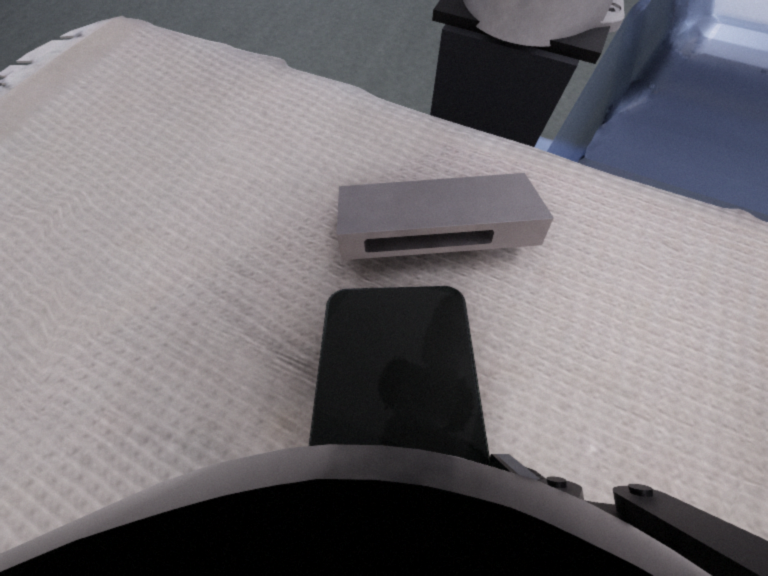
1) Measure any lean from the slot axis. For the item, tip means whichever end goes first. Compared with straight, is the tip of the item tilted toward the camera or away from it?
The tip is tilted 6.5° toward the camera.

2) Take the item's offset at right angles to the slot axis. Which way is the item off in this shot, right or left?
It's off to the left.

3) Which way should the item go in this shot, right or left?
It should go right.

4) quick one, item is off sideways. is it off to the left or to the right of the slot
to the left

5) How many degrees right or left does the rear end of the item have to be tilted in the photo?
5.1° right.

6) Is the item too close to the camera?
No.
